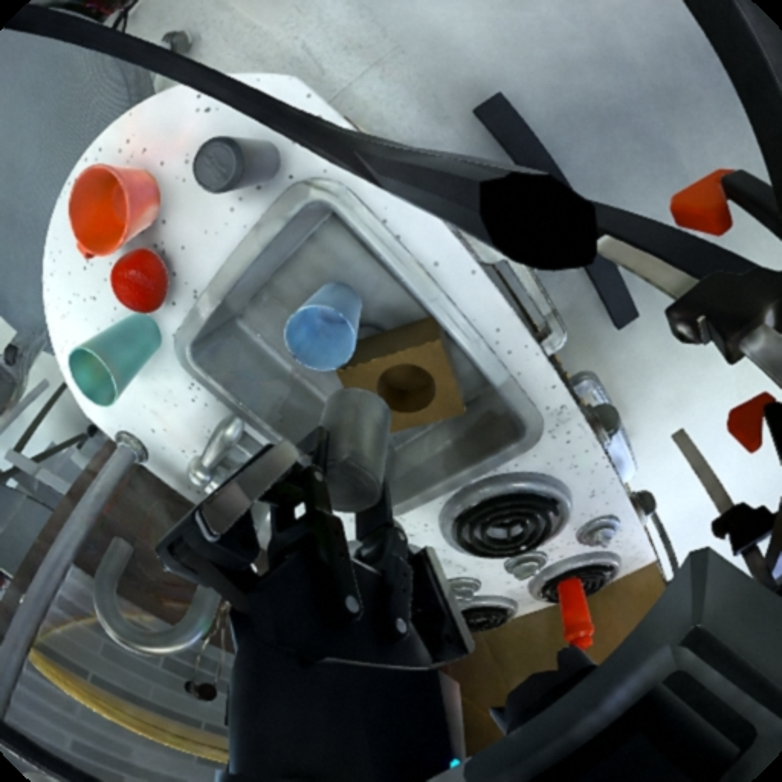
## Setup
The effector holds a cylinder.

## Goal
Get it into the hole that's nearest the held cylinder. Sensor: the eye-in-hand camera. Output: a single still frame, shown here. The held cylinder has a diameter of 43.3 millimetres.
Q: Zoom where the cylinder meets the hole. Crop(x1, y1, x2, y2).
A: crop(240, 290, 530, 580)
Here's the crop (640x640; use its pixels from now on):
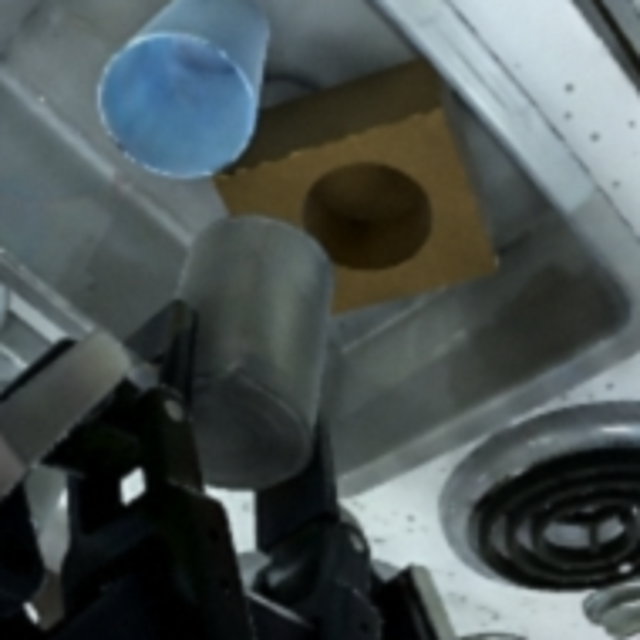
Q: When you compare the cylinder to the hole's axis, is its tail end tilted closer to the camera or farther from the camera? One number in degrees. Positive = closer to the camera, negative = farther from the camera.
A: -1
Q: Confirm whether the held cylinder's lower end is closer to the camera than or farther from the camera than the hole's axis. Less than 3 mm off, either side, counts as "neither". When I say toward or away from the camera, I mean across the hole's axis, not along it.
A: Closer
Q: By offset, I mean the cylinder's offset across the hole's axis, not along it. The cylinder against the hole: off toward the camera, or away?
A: toward the camera
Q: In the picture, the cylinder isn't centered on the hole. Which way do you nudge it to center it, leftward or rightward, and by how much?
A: Rightward, 30.8 mm
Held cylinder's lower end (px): [259, 275]
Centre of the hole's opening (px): [366, 219]
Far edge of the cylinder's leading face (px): [254, 329]
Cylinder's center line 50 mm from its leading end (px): [230, 405]
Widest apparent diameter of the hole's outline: 131 px
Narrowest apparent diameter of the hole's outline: 108 px
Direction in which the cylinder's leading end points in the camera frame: [0.08, -0.58, 0.81]
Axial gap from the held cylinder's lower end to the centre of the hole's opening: 52.5 mm
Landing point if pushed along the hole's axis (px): [282, 178]
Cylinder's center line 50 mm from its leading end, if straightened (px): [230, 404]
